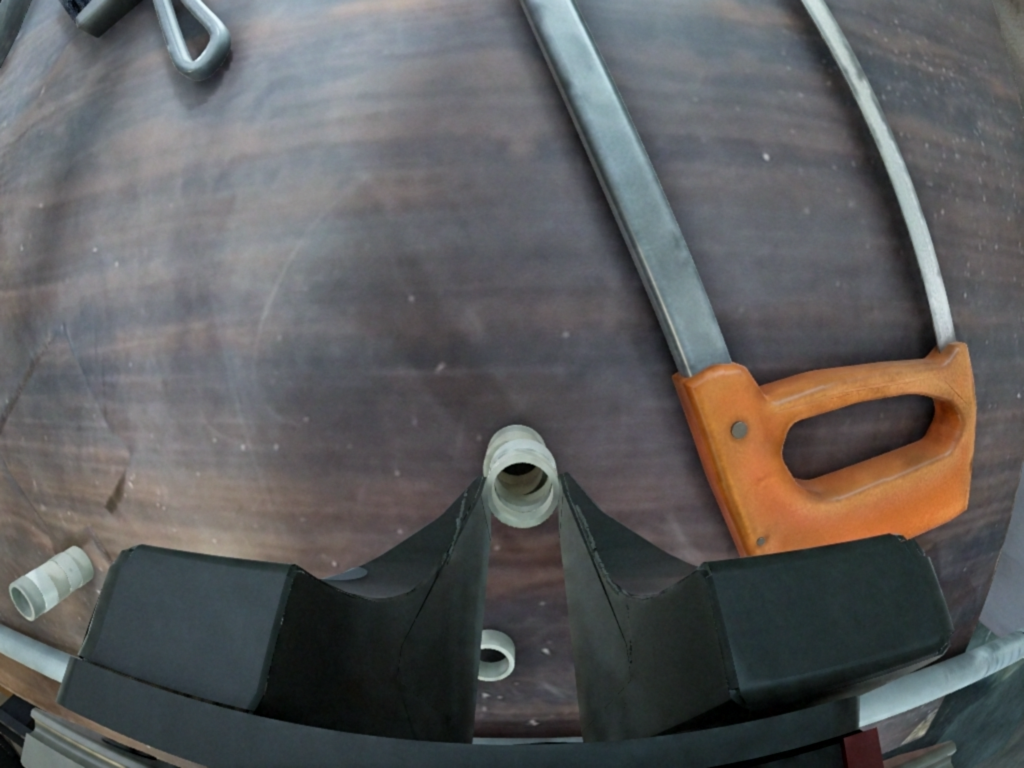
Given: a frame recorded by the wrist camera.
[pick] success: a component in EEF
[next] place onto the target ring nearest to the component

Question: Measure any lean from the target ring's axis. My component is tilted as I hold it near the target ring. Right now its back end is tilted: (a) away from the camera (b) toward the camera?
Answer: b
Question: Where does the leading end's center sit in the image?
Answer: x=523, y=484
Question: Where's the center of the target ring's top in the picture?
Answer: x=522, y=480
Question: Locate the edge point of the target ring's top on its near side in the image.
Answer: x=522, y=447
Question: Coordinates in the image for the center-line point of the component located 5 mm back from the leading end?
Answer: x=522, y=488
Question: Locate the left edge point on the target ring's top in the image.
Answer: x=487, y=480
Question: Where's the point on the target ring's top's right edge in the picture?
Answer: x=558, y=480
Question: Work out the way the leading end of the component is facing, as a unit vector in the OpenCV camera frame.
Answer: [0.04, -0.02, 1.00]
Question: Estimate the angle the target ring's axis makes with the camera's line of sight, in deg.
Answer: 21°
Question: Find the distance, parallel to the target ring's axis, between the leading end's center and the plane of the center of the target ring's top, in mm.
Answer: 2.2 mm
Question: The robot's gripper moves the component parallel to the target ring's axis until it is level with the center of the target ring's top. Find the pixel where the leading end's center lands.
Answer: x=523, y=482
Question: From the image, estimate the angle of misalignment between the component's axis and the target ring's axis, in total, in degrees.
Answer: 9°
